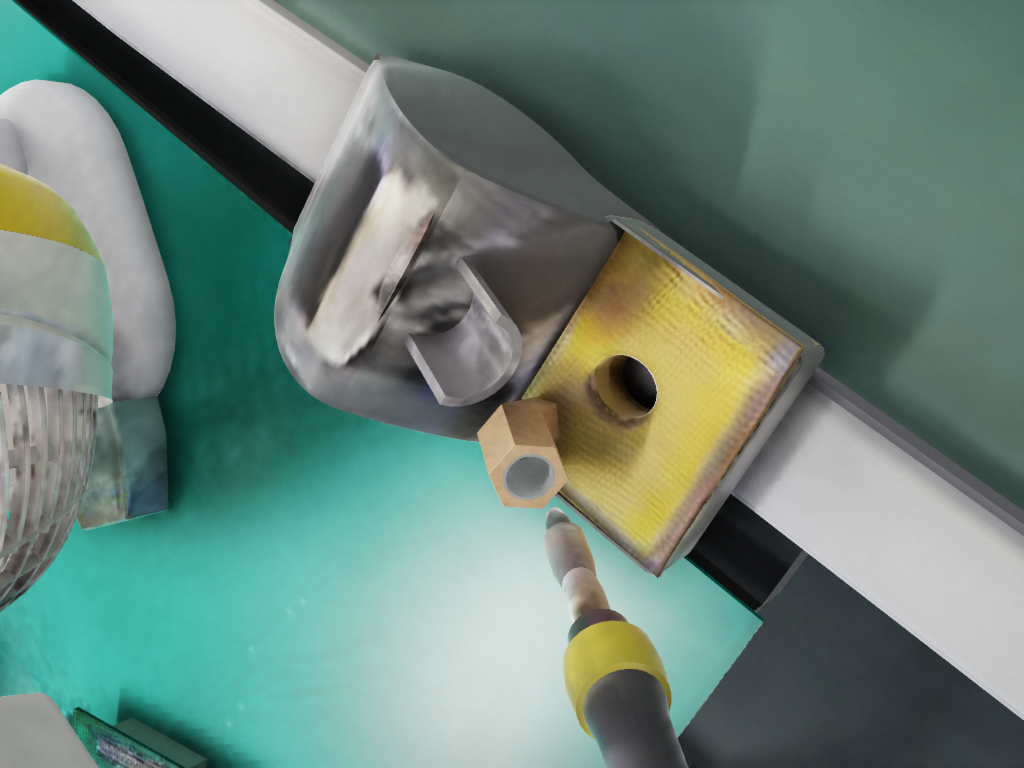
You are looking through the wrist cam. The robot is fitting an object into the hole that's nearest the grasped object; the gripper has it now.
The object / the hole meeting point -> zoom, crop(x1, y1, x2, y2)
crop(430, 380, 670, 620)
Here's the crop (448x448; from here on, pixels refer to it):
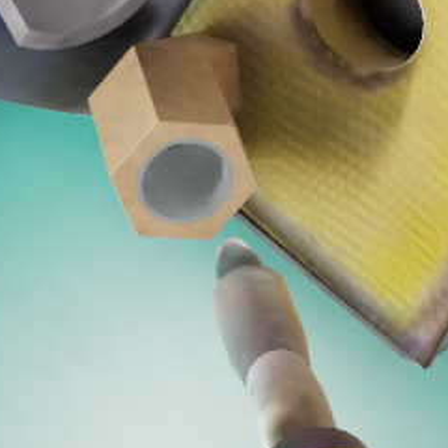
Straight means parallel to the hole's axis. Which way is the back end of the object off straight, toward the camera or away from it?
Toward the camera, by 5°.
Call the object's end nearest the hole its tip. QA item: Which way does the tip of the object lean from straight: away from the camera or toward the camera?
The tip leans 5° away from the camera.
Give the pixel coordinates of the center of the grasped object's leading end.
(230, 245)
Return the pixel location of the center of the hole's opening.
(185, 181)
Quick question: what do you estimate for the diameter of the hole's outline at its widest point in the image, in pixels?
88
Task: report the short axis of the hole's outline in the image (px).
74
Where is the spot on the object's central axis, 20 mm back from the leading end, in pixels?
(255, 313)
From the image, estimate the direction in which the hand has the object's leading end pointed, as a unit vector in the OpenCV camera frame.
[-0.13, -0.35, 0.93]
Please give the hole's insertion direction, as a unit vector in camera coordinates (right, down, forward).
[-0.15, -0.43, 0.89]
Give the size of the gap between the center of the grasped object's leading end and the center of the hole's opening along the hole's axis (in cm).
1.97
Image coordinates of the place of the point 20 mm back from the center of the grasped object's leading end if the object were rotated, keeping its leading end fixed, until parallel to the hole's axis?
(258, 325)
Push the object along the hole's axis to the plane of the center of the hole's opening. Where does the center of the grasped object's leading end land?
(205, 174)
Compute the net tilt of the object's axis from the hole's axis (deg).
5
